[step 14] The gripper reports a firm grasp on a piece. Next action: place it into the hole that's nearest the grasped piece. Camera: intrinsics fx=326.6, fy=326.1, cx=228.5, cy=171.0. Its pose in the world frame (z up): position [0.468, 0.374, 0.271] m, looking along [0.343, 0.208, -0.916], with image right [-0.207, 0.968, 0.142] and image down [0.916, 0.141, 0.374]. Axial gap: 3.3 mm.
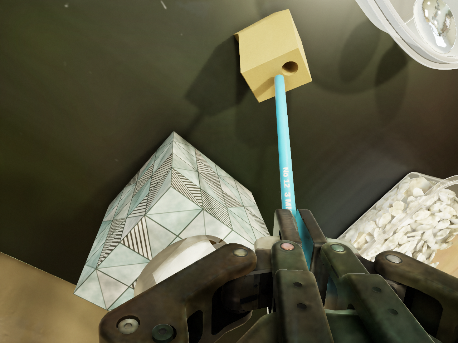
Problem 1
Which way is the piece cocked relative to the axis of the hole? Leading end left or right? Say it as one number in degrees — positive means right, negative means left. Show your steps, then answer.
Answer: Leading end at (279, 77)
50 mm back along its center line: (282, 125)
If it were straight, that would be at (287, 125)
The difference has a component of 4.4 px left
At about 1.55 px/mm, that's 4.4 / 1.55 = 2.8 mm
Its back end leans asin(2.8 / 50) = 3° that way, so its leading end points right
Answer: 3
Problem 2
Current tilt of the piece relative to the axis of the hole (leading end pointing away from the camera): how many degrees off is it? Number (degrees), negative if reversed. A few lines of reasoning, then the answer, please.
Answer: If it were straight, the piece would be seen about 38° from end-on
It's seen about 37° from end-on
Its back end leans 38 - 37 = 1° towards the camera, so its leading end points away from the camera
Answer: 1
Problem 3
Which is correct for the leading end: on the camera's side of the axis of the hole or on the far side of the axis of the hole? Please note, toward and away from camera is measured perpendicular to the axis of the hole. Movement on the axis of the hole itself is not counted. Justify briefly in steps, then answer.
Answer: Leading end at (279, 77), hole at (289, 68)
Gap along the axis ≈ 3.3 mm
Pushed straight in, it lands at (278, 75)
Its miss has a component of 3.8 px away from the camera
Scale that way ≈ 1.1 px/mm
Offset = 3.8 / 1.1 = 3.5 mm
Answer: Far side
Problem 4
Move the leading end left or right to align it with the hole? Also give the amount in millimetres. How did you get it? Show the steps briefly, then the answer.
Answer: Leading end at (279, 77), hole at (289, 68)
Gap along the axis ≈ 3.3 mm
Pushed straight in, it lands at (278, 75)
Its miss has a component of 12.3 px left
Scale that way ≈ 1.37 px/mm
Offset = 12.3 / 1.37 = 9.0 mm
Answer: Right, 9.0 mm
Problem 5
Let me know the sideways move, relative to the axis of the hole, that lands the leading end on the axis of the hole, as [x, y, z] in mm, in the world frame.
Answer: [-6.4, 5.9, 3.9]
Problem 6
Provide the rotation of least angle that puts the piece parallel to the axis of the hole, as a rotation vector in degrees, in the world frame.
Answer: [-3, -1, 2]
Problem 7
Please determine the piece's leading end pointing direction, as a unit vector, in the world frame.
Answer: [-0.53, 0.06, -0.85]
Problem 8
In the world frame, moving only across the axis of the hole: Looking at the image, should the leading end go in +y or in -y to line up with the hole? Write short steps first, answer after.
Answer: Move right ≈ 8.9 mm, along [-0.44, 0.86, 0.27]
Move away from the camera ≈ -3.4 mm, along [0.73, 0.51, -0.45]
y: 8.9 × 0.86 + -3.4 × 0.51 = 5.9 mm
Answer: +y
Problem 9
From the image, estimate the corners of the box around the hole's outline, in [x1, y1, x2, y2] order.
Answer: [281, 61, 298, 75]
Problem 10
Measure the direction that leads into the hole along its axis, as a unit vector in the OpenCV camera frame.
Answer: [-0.01, -0.80, 0.60]
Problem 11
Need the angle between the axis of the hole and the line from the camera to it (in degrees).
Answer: 37 degrees
